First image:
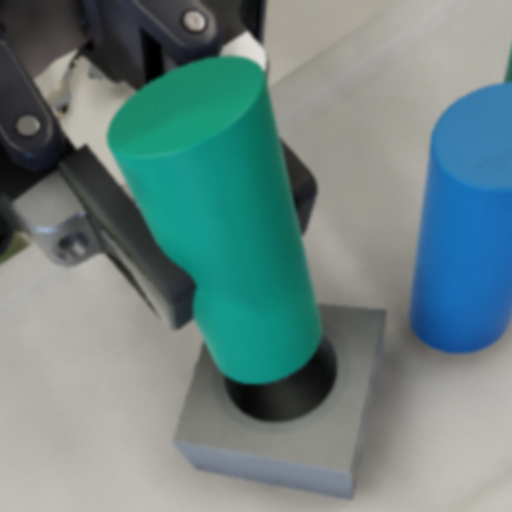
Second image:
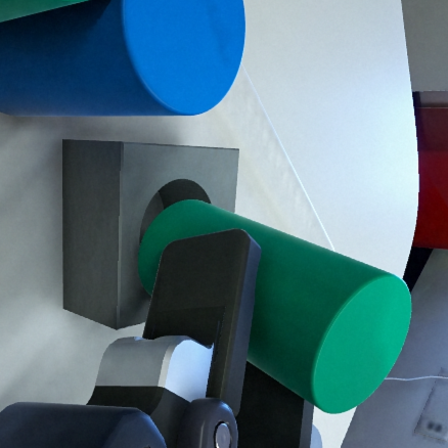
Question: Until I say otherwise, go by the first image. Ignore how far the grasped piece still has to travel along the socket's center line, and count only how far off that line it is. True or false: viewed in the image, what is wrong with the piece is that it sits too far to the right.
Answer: False

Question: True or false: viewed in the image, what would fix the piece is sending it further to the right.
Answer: True

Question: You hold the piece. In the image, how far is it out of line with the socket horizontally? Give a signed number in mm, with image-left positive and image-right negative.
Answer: +1.1 mm

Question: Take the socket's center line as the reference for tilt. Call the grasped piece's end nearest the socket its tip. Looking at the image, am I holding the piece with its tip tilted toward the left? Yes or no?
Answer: No

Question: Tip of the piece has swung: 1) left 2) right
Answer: 2

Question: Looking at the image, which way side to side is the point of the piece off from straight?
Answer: Right

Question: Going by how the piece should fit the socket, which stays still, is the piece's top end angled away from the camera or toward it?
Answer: The top end is angled 12 degrees away from the camera.

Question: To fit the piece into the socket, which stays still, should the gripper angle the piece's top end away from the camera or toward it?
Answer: Angle the top end 12 degrees toward the camera.

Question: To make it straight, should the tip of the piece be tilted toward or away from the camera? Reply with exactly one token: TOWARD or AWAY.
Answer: AWAY

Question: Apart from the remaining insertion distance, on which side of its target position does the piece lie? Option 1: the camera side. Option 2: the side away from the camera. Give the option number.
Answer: 2

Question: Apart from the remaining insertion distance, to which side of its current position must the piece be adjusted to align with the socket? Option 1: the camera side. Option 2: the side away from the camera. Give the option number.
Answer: 1
